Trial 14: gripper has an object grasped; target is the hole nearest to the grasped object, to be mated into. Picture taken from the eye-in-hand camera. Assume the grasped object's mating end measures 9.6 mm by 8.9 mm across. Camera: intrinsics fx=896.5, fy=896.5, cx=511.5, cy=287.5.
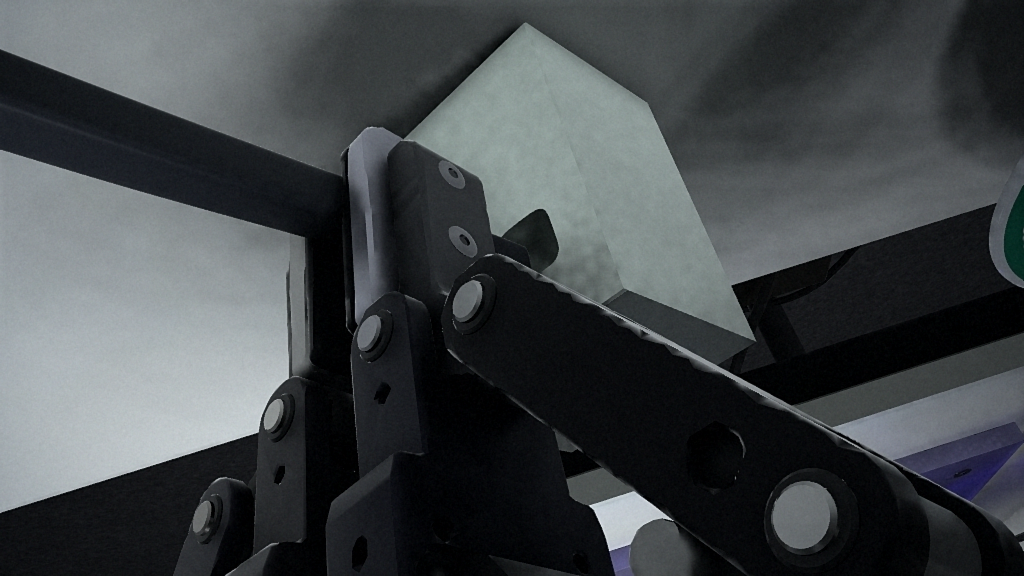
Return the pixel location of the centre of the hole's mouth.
(527, 248)
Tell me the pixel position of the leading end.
(515, 272)
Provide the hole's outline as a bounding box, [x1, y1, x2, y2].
[498, 208, 558, 288]
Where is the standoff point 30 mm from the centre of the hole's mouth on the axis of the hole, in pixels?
(407, 199)
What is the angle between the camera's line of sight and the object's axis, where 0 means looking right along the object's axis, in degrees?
46.2
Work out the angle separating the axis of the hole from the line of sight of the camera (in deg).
46.2
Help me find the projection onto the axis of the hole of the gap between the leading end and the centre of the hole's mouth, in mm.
1
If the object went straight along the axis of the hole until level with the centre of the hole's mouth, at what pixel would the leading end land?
(520, 273)
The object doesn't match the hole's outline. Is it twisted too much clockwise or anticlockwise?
clockwise
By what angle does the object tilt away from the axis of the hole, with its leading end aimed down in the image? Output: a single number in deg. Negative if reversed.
-1.5
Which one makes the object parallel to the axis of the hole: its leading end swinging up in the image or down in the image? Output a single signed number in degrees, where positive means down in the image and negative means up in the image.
1.5
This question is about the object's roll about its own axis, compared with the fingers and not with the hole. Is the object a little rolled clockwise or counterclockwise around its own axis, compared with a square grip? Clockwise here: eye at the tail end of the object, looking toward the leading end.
Clockwise
